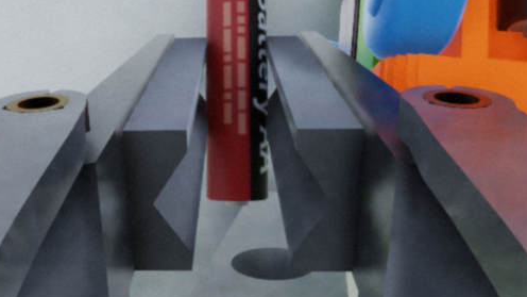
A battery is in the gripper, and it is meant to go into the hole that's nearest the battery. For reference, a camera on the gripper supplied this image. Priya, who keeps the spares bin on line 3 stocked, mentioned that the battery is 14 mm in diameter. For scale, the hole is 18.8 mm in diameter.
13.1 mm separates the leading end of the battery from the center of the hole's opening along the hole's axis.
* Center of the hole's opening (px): (273, 262)
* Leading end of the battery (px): (237, 205)
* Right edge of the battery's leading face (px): (268, 205)
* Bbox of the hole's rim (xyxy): [230, 247, 316, 280]
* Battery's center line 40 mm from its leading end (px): (235, 28)
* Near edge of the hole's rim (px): (274, 280)
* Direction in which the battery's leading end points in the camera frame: [0.00, 1.00, -0.09]
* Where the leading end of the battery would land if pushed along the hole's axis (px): (238, 261)
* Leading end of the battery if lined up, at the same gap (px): (272, 205)
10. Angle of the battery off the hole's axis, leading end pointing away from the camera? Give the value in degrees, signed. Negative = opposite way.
-12
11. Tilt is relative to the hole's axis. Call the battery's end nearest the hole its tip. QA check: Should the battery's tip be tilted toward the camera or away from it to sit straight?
The tip should be tilted 12° away from the camera.
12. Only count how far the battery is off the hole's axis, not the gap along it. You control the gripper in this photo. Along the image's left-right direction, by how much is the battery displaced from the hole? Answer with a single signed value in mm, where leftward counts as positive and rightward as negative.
+7.7 mm
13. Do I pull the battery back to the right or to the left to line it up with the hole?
right
